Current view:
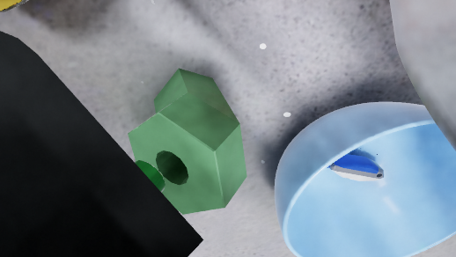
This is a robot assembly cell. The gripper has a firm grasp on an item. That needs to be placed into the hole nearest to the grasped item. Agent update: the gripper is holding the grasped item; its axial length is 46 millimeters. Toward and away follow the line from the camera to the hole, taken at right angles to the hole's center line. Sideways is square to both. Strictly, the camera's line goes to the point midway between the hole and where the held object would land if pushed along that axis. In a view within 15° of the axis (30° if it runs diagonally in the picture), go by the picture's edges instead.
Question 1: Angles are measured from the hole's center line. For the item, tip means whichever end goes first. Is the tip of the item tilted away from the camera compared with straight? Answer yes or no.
no
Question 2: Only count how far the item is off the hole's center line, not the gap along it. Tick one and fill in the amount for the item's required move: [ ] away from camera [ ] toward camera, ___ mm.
Away from camera, 10.6 mm
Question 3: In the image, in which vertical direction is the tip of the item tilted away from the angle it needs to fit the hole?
Up
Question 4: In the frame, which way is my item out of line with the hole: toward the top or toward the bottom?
top
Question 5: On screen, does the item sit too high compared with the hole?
Yes
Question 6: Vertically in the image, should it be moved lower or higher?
Lower
